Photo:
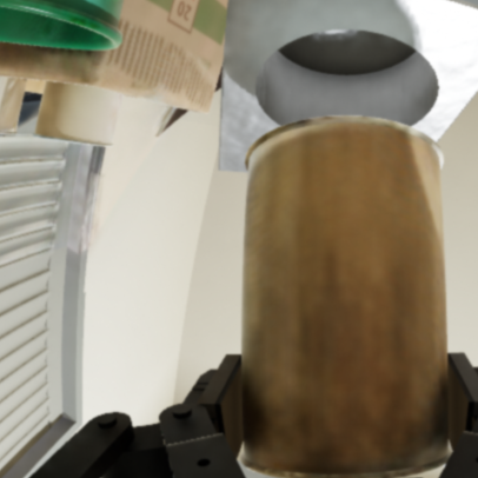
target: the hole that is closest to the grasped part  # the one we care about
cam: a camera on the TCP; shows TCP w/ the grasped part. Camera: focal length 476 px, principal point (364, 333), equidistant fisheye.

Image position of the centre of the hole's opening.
(347, 93)
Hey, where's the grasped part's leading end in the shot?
(344, 161)
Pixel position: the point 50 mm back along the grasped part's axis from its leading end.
(346, 307)
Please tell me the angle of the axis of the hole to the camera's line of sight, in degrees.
50 deg
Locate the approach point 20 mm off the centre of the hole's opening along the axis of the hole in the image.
(346, 136)
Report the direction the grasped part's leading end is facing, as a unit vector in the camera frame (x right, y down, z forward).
[-0.02, -1.00, 0.06]
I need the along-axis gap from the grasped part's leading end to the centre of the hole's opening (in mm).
30 mm
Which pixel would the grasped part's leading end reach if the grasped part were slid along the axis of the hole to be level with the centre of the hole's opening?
(344, 93)
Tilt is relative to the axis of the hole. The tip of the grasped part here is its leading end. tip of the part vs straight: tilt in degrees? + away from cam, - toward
-8°
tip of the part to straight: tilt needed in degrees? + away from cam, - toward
+8°
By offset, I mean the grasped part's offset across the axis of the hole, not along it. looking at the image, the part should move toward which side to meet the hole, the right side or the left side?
the right side
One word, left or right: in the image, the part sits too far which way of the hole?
left
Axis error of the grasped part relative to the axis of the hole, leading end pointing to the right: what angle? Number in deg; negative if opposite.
-1
